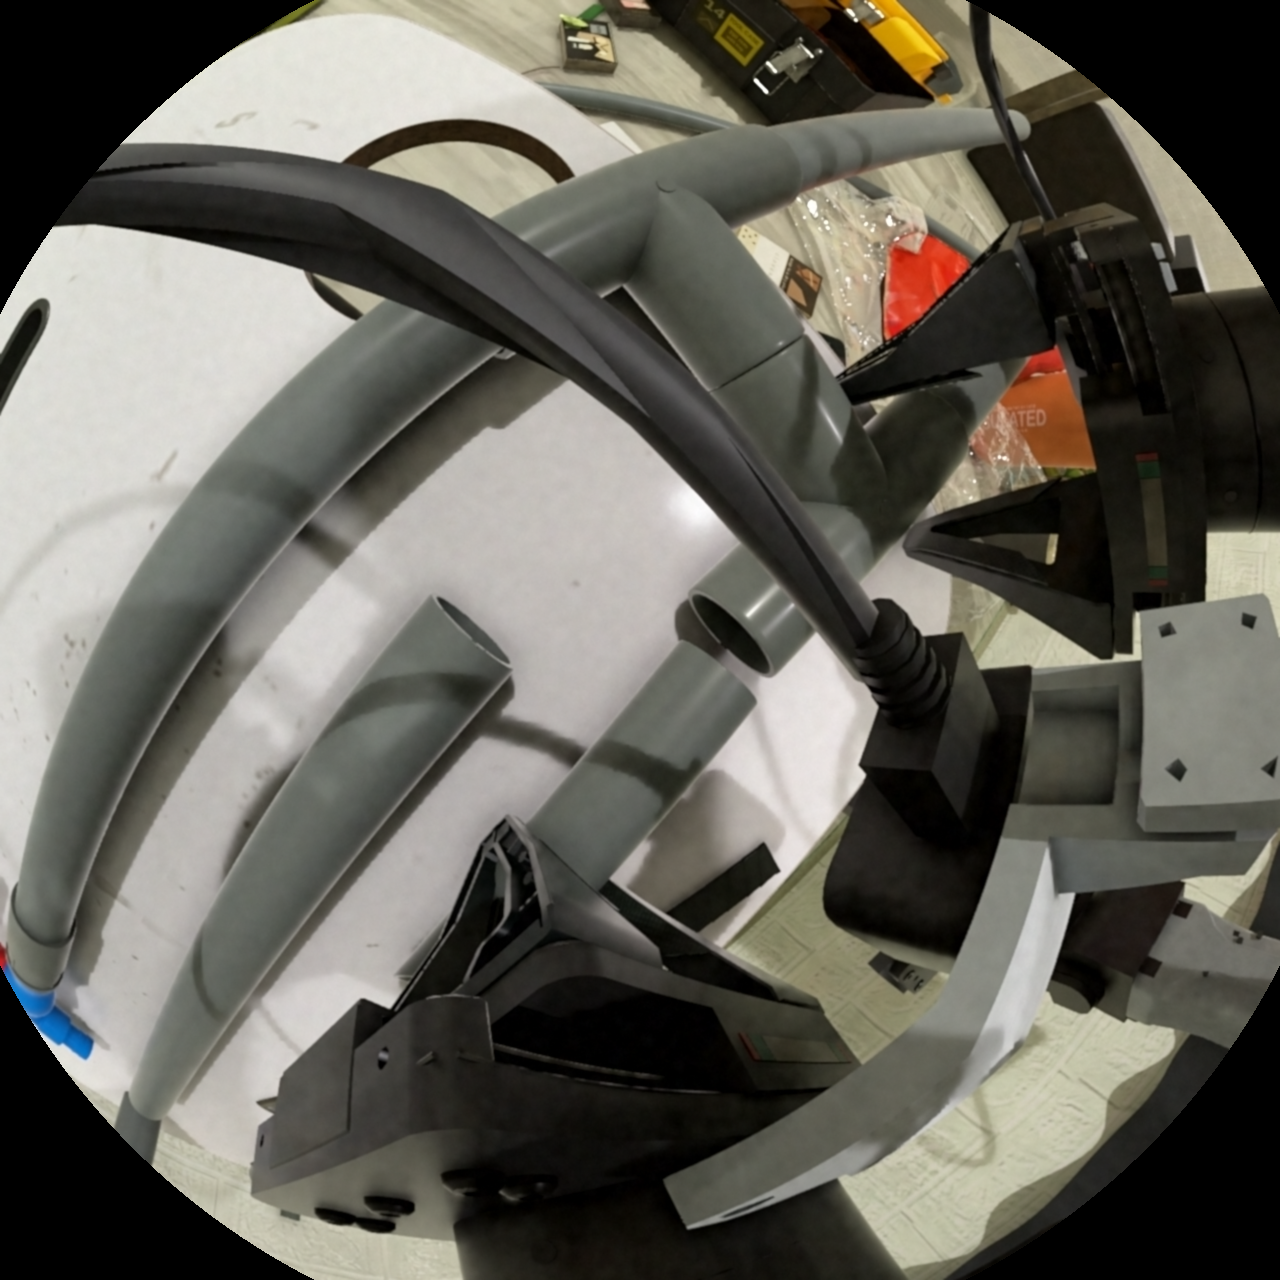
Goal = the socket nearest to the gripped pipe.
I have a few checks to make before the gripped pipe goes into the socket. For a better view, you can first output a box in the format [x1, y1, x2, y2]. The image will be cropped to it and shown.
[440, 540, 800, 900]
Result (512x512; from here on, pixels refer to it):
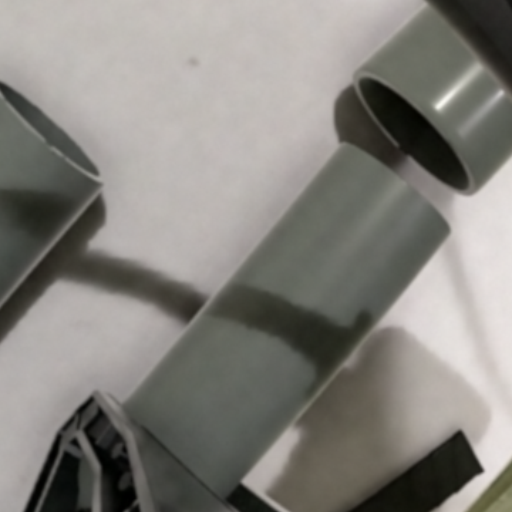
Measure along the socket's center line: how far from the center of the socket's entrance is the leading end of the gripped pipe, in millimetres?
9.1 mm
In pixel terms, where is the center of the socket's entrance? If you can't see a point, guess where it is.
[413, 134]
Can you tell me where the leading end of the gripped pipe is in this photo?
[396, 188]
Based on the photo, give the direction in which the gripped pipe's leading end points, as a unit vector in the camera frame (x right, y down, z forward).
[0.64, -0.76, 0.10]
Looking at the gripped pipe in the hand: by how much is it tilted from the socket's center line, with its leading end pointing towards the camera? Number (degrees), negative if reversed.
2
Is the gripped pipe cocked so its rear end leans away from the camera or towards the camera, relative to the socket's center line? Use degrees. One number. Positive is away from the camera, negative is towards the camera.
2
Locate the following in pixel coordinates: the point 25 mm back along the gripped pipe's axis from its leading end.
[309, 294]
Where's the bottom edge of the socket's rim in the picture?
[466, 188]
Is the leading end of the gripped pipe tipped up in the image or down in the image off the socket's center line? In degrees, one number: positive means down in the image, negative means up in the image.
-7
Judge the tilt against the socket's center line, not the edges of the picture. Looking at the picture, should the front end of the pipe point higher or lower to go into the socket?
lower
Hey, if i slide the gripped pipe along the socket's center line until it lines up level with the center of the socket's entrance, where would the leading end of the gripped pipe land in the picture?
[430, 154]
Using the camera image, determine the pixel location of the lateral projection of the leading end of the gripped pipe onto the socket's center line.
[378, 167]
